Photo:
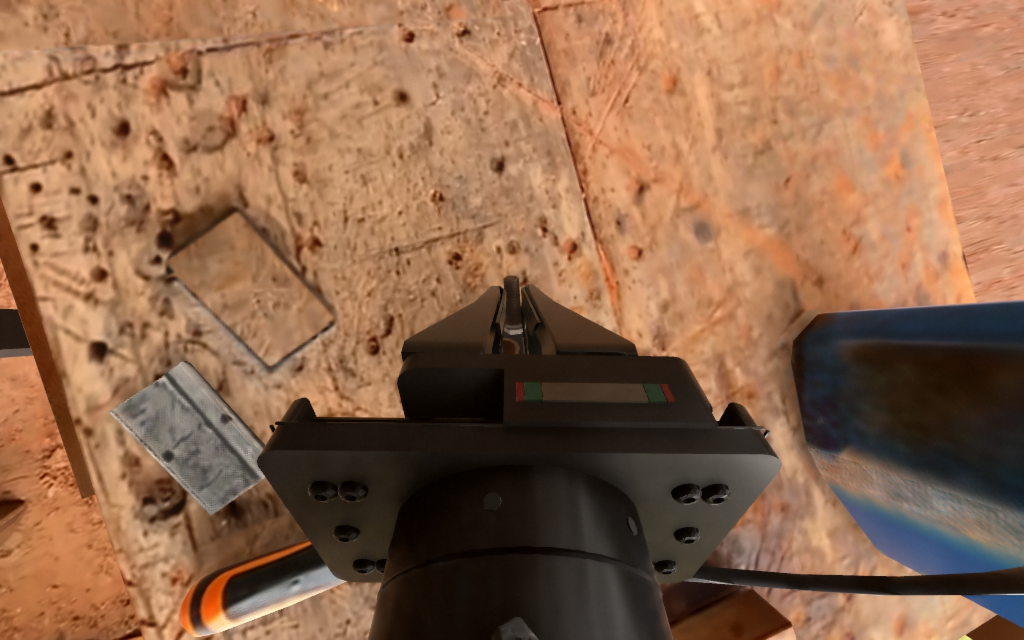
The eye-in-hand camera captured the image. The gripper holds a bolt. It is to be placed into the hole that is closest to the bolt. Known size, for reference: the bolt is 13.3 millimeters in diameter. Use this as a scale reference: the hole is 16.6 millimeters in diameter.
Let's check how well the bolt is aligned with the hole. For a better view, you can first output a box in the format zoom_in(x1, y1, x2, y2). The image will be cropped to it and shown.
zoom_in(450, 210, 600, 360)
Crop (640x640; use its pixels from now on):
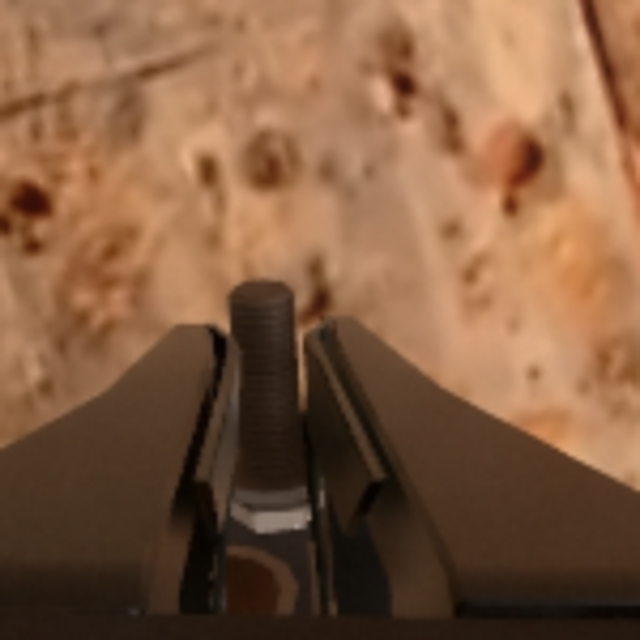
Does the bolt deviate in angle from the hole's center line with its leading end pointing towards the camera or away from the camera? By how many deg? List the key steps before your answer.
Leading end at [276, 514]
20 mm back along its center line: [264, 346]
If it were straight, that would be at [252, 357]
The difference has a component of 10.6 px away from the camera
At about 4.63 px/mm, that's 10.6 / 4.63 = 2.3 mm
Its rear end leans asin(2.3 / 20) = 7° that way, so its leading end points towards the camera
So: Towards, 7 deg
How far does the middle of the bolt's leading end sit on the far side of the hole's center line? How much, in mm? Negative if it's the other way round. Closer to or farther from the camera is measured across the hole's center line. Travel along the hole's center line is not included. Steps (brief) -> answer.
Leading end at [276, 514], hole at [208, 599]
Gap along the axis ≈ 8.0 mm
Pushed straight in, it lands at [284, 571]
Its miss has a component of 14.3 px away from the camera
Scale that way ≈ 5.37 px/mm
Offset = 14.3 / 5.37 = 2.7 mm
So: 2.7
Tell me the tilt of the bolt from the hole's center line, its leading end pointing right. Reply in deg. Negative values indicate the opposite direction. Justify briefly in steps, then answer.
Leading end at [276, 514]
20 mm back along its center line: [264, 346]
If it were straight, that would be at [252, 357]
The difference has a component of 14.6 px right
At about 9.59 px/mm, that's 14.6 / 9.59 = 1.5 mm
Its rear end leans asin(1.5 / 20) = 4° that way, so its leading end points left
So: -4
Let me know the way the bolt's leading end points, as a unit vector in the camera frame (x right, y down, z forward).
[0.07, 0.89, 0.44]
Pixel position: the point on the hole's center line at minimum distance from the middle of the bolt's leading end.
[197, 542]
